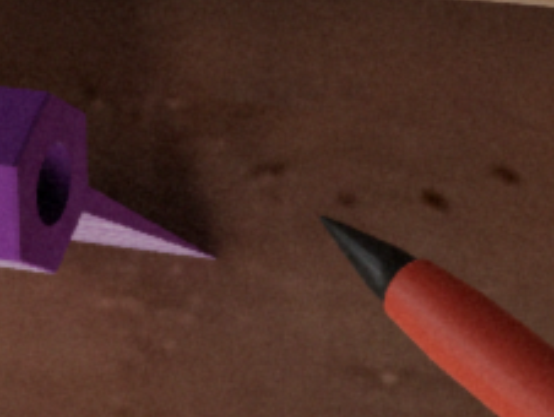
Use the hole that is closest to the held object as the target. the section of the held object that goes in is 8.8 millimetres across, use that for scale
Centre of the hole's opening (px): (54, 184)
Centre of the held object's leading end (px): (321, 217)
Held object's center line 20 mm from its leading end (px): (448, 319)
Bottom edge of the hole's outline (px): (48, 226)
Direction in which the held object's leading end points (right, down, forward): [-0.66, -0.47, 0.59]
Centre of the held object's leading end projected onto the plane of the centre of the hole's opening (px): (59, 185)
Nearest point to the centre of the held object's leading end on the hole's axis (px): (317, 216)

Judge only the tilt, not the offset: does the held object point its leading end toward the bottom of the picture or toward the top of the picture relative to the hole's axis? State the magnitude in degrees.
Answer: 27° up

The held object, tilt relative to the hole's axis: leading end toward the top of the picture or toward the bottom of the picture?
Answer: Up

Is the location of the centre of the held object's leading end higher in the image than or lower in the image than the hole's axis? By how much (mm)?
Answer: 0.0 mm

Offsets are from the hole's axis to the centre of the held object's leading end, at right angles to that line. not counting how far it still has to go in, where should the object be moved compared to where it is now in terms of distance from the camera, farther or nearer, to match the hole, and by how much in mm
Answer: nearer, 1.5 mm

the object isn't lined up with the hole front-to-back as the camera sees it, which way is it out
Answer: back, away from the camera

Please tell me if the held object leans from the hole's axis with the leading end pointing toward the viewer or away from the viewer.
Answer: Away

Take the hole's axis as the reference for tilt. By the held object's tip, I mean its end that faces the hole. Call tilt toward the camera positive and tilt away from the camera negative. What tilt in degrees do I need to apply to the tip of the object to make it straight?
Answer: +21°
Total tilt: 34°
